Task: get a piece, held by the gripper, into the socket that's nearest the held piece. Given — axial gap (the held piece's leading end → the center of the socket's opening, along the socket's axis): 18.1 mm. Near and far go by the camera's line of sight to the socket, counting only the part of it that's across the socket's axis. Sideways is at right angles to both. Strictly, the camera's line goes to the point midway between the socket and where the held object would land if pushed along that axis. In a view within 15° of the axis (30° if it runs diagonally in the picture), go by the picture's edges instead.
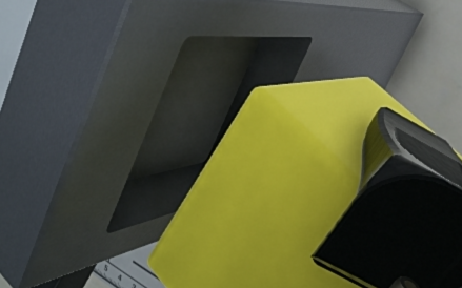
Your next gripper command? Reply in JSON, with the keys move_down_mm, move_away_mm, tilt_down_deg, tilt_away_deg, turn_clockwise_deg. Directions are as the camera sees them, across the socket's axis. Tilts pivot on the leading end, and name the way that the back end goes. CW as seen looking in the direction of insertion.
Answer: {"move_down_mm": 0.4, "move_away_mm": -0.4, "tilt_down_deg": -7, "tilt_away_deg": -4, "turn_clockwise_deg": 0}
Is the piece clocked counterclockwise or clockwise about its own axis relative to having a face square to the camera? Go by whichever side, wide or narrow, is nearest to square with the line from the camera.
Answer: Counterclockwise
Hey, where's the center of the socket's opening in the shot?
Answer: (218, 127)
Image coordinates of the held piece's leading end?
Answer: (263, 160)
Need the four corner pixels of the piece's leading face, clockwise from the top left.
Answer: (252, 83), (366, 73), (270, 212), (141, 262)
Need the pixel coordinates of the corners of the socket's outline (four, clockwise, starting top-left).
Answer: (185, 35), (313, 36), (241, 190), (104, 235)
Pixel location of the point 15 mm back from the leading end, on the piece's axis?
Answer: (299, 196)
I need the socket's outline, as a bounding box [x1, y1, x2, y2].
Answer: [104, 35, 313, 235]
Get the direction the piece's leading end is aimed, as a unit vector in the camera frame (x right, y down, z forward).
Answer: [-0.69, -0.61, 0.40]
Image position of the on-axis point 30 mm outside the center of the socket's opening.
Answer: (292, 184)
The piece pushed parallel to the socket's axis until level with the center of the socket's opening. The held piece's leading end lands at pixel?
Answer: (219, 126)
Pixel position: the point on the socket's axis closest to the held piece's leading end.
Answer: (262, 160)
